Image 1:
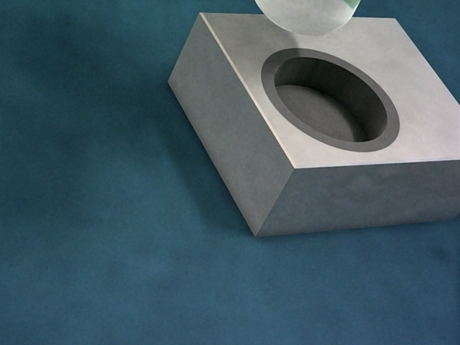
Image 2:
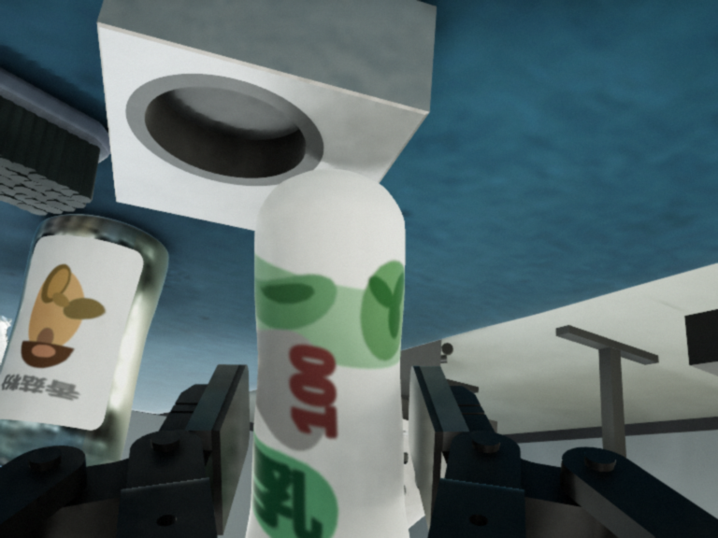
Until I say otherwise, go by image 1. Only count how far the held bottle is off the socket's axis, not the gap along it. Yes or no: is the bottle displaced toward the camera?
No
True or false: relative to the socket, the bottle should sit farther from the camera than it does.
False
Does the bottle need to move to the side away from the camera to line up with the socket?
No
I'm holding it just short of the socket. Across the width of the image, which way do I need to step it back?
To the right.
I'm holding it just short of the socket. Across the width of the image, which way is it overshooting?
To the left.
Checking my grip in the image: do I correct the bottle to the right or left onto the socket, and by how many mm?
Right, 24.8 mm
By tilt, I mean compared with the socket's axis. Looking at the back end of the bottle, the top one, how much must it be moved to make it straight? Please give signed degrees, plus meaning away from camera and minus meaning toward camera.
-11°
